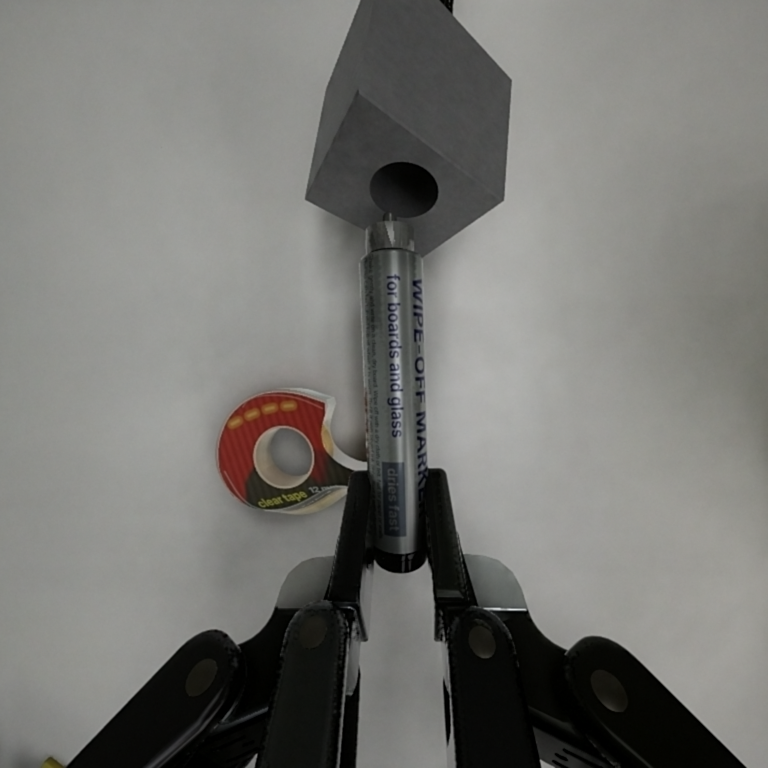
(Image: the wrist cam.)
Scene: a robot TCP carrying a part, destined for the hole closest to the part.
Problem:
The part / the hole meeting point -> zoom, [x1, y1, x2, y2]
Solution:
[200, 130, 530, 460]
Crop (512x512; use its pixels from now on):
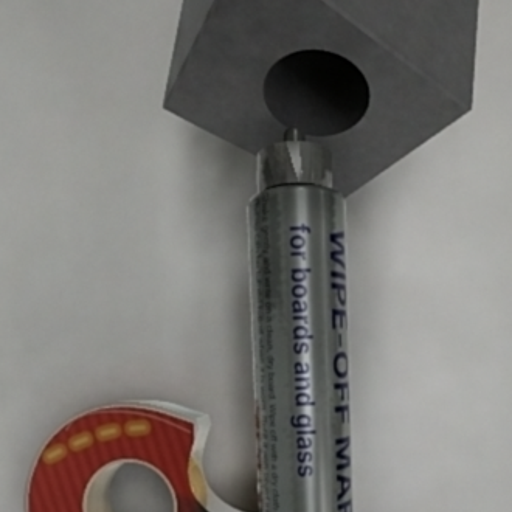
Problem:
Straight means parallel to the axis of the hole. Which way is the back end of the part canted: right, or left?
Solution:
It's canted right.
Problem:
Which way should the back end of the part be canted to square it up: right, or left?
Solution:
It should be canted left.
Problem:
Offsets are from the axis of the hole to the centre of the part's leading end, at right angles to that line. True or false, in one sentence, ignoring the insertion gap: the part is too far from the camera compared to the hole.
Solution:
True, it is too far from the camera.
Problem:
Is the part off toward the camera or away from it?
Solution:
away
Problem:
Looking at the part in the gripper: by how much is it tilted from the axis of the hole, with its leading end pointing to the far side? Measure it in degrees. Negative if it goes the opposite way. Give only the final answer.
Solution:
-13
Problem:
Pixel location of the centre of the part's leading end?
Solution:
(294, 125)
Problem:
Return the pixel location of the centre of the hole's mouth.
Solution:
(315, 97)
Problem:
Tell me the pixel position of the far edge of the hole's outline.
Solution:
(309, 135)
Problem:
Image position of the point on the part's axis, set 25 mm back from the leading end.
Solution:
(298, 262)
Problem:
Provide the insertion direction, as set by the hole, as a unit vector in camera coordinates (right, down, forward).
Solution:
[0.12, -0.98, 0.17]
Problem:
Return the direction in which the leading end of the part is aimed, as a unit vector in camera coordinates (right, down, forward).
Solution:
[-0.04, -1.00, -0.07]
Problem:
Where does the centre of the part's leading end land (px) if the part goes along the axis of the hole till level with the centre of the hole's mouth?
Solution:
(296, 111)
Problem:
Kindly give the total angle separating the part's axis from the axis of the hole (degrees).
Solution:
16
